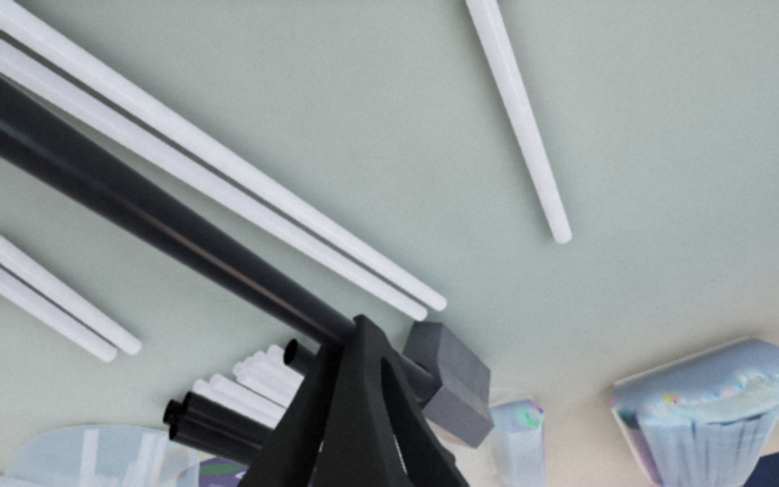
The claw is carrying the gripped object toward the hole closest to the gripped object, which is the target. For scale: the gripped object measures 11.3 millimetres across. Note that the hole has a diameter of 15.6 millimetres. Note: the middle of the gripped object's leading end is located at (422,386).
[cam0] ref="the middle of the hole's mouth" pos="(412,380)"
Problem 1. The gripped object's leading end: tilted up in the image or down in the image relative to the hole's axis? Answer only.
Up
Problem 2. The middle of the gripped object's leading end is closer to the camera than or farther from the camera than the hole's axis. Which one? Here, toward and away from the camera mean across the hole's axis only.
Closer
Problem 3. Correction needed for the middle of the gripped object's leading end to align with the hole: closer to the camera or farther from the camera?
Farther
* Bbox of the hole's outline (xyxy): [395, 361, 430, 400]
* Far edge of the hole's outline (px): (399,371)
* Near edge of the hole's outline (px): (426,390)
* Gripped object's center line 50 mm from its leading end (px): (348,340)
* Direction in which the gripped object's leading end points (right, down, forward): [0.51, 0.51, 0.69]
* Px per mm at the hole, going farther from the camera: 2.1
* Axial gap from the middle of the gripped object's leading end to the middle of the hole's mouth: 1.2 mm
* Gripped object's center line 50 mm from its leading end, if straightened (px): (351,336)
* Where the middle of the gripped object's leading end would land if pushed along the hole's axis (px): (423,387)
